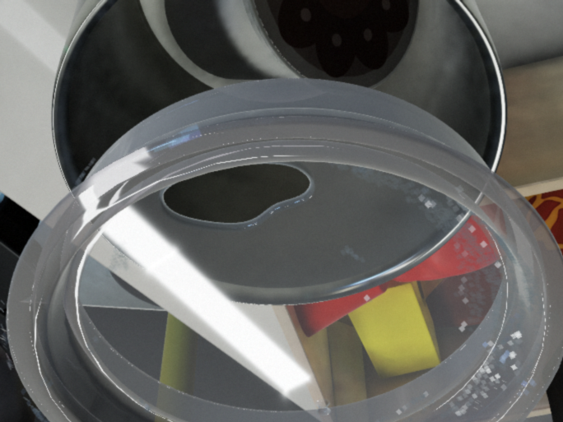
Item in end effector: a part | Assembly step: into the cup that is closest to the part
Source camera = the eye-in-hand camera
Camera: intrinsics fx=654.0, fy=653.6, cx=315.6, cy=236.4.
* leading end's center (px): [290, 278]
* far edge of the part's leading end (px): [297, 412]
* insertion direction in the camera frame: [-0.07, -0.68, 0.73]
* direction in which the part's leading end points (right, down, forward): [-0.05, -0.63, 0.77]
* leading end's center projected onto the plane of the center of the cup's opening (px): [285, 198]
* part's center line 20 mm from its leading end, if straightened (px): [296, 382]
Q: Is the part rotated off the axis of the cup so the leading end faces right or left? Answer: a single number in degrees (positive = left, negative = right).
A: -1
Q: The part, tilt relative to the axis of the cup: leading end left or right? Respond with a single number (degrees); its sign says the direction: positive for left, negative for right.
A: -1
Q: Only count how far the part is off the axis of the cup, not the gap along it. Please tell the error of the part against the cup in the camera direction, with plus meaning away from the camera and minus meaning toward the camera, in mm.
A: +9.1 mm
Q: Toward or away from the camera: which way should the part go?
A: Toward the camera
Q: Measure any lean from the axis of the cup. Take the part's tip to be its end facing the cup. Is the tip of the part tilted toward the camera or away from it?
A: away
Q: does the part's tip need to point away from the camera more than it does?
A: no
